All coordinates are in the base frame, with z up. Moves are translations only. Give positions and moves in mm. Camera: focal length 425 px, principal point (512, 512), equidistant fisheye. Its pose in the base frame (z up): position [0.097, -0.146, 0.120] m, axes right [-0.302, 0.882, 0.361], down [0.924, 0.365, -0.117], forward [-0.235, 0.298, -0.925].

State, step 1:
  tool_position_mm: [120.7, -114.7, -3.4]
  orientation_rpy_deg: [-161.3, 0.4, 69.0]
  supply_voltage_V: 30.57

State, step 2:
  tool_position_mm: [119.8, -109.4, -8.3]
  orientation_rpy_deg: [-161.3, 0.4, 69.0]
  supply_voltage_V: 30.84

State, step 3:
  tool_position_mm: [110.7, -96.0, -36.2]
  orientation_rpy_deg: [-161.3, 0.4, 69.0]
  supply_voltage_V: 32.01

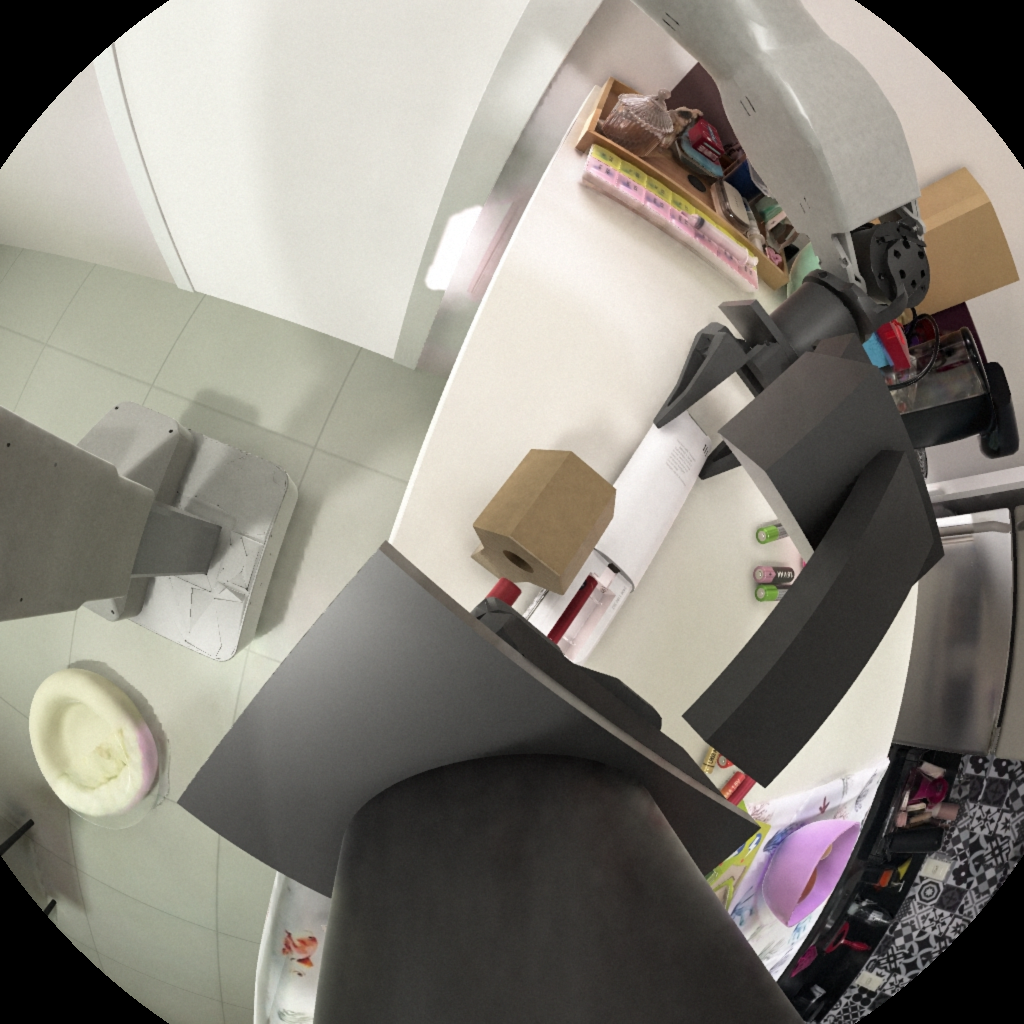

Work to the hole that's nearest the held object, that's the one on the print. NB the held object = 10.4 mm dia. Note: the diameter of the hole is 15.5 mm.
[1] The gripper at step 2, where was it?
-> [119.8, -109.4, -8.3]
